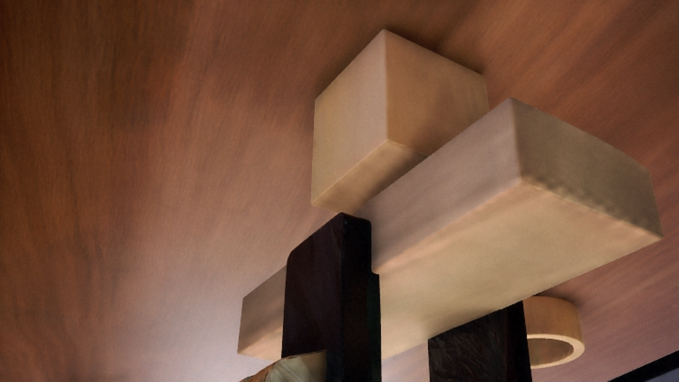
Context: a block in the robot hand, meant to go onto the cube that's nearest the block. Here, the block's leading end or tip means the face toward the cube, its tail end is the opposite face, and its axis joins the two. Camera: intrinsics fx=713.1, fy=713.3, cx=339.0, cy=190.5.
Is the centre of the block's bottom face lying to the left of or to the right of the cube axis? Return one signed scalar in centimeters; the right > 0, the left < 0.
0.06

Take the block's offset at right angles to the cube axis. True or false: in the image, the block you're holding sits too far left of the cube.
False

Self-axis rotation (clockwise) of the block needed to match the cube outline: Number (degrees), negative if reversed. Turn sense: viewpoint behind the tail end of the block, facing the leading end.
1

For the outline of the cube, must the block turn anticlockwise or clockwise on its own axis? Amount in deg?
clockwise, 1°

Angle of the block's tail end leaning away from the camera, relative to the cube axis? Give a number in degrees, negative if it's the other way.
1

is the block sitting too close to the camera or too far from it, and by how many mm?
too close to the camera, 2.5 mm

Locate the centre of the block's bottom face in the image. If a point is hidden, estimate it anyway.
[406, 238]

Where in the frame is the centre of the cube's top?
[401, 195]

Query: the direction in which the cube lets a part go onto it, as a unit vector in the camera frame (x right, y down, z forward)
[0.02, -0.85, 0.52]

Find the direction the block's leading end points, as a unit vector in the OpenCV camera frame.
[0.03, -0.86, 0.51]

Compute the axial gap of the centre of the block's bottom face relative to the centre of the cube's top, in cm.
1.14 cm

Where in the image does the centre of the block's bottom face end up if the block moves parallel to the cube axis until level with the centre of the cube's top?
[404, 189]
